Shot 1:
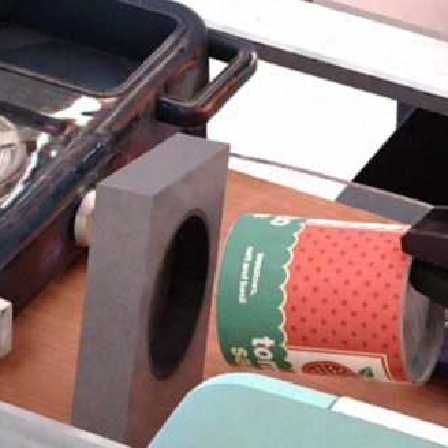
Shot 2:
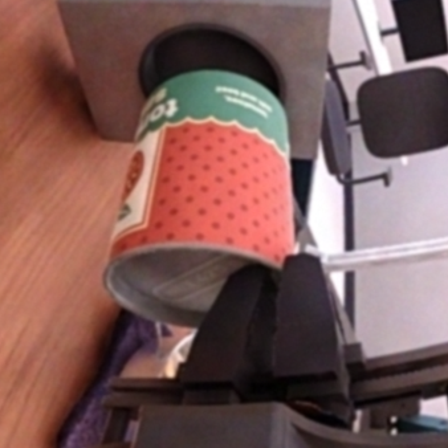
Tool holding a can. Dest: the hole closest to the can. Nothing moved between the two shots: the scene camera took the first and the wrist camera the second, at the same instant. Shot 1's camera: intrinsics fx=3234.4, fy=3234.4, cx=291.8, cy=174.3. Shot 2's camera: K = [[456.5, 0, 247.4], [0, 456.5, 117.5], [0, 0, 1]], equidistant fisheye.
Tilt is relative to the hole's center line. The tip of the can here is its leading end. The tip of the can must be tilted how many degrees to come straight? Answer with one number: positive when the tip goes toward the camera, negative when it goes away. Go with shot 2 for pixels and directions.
+2.6°
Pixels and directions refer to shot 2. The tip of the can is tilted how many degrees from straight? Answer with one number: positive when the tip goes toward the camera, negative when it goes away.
-2.6°
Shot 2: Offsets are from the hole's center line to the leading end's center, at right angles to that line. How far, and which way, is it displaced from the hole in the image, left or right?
7.1 mm right
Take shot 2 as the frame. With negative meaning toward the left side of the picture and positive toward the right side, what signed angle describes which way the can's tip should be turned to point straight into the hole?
+7.3°
